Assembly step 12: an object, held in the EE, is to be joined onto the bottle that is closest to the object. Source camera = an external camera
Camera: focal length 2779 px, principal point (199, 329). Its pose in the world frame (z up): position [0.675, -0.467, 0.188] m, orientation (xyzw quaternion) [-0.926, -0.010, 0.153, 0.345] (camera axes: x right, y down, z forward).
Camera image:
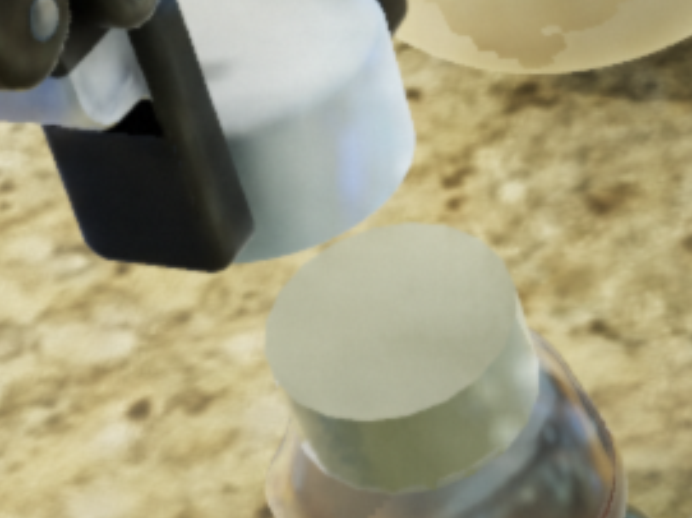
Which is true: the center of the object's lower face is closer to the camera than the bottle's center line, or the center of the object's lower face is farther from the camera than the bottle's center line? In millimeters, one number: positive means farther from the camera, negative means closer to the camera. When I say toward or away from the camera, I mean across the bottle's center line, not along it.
2.7
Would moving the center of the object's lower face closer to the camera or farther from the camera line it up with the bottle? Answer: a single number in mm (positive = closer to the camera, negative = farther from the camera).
2.7
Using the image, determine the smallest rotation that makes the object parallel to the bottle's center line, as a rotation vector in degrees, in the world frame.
[8, -3, 0]
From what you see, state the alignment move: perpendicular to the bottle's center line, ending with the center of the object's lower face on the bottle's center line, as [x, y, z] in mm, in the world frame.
[9.5, 0.7, 0.0]
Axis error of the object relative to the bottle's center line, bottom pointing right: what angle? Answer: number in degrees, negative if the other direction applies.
-6
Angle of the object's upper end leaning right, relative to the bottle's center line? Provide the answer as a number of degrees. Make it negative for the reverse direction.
6
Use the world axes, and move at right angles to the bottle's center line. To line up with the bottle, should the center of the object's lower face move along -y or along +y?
+y
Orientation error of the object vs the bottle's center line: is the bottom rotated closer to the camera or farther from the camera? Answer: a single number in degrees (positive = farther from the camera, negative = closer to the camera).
-7
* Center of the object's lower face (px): (258, 163)
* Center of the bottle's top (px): (388, 318)
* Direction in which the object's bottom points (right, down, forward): [0.20, 0.75, 0.63]
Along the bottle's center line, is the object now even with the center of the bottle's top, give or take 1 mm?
No
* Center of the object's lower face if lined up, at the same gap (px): (330, 152)
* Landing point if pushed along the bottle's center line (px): (320, 328)
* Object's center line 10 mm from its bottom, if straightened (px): (237, 109)
